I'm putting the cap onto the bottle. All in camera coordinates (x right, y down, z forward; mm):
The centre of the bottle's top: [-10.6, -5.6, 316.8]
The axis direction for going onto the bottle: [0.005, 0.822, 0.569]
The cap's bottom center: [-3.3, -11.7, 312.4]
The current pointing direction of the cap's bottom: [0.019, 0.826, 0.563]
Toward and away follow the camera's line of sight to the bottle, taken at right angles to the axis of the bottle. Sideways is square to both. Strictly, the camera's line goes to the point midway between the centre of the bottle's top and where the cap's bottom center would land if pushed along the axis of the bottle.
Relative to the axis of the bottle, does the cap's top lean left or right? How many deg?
1 deg left
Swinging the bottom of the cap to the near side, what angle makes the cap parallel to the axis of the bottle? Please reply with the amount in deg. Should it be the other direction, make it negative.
0
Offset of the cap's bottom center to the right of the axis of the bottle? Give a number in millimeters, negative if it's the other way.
7.3
